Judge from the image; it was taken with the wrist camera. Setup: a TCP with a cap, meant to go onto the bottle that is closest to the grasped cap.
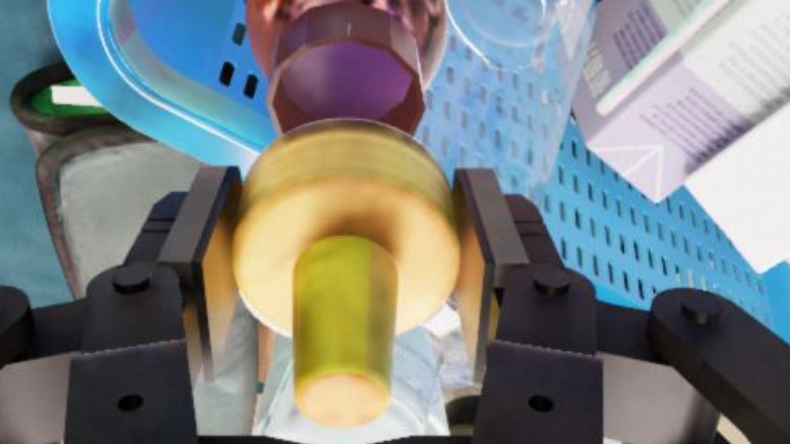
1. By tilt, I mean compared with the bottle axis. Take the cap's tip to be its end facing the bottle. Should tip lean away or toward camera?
toward

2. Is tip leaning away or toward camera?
away

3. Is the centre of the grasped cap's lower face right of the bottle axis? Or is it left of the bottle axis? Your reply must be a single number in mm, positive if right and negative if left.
0.6

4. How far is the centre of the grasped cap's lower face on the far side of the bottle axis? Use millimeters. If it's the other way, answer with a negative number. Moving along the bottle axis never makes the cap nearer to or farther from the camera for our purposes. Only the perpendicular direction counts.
2.5
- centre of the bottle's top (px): (345, 106)
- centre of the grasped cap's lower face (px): (347, 203)
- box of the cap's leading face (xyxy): [243, 114, 451, 278]
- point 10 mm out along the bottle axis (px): (345, 133)
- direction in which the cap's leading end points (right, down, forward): [-0.01, -0.64, 0.77]
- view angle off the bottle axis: 34°

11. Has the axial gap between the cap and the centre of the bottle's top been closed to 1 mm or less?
no
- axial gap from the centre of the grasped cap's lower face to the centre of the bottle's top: 29.6 mm
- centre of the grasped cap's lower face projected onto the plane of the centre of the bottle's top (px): (348, 115)
